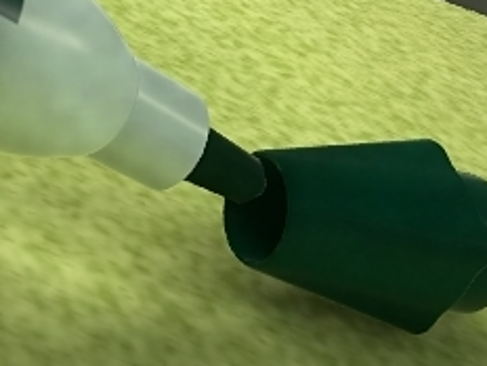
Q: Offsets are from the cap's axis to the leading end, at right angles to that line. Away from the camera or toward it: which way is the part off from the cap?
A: toward

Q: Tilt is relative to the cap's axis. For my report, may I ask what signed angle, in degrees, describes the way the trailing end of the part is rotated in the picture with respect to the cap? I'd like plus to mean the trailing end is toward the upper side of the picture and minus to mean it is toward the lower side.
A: +15°

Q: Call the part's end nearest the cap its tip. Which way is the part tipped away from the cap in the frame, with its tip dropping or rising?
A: dropping

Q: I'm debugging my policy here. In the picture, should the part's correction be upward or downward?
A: Downward

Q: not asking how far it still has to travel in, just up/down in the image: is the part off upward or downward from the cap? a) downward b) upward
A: b

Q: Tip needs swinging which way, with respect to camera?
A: Toward the camera.

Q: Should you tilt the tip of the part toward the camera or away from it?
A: toward

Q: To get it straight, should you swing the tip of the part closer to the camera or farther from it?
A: closer
